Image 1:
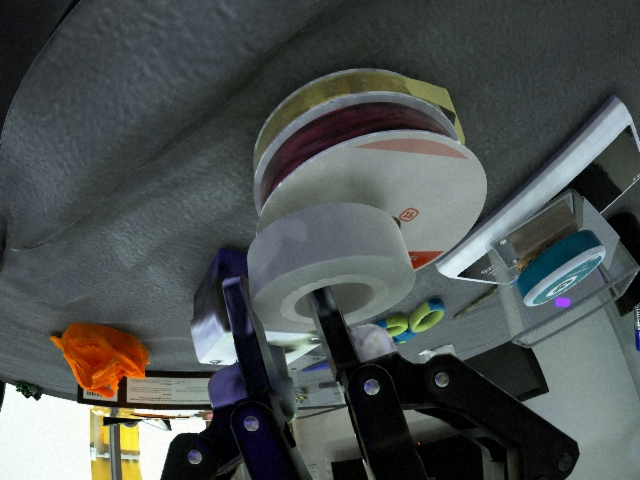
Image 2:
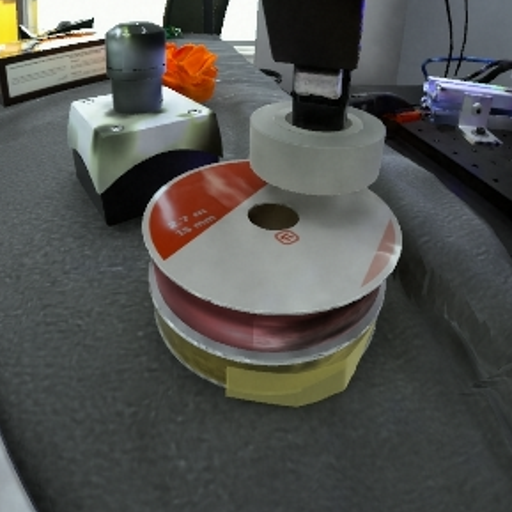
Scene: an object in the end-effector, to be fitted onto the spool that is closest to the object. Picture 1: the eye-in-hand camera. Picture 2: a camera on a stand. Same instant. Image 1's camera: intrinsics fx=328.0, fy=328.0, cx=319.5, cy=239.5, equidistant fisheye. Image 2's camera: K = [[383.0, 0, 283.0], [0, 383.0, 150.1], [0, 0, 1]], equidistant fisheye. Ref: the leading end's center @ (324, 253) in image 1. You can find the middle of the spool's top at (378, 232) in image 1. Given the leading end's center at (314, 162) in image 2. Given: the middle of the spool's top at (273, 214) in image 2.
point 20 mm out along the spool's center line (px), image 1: (392, 273)
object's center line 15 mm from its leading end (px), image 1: (333, 291)
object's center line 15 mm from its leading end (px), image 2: (317, 129)
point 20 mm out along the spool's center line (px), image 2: (276, 168)
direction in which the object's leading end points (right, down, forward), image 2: [-0.05, 0.91, 0.41]
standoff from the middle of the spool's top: 12.7 mm
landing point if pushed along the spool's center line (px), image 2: (311, 189)
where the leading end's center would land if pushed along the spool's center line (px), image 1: (318, 225)

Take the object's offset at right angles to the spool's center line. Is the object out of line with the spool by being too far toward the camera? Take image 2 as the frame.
No

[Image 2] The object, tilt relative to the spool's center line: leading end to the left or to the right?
right

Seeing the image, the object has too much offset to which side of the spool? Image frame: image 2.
The right

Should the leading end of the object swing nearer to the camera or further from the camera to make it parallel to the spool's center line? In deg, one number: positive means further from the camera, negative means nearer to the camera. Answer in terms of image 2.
0

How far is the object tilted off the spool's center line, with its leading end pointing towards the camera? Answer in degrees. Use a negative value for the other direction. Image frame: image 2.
0
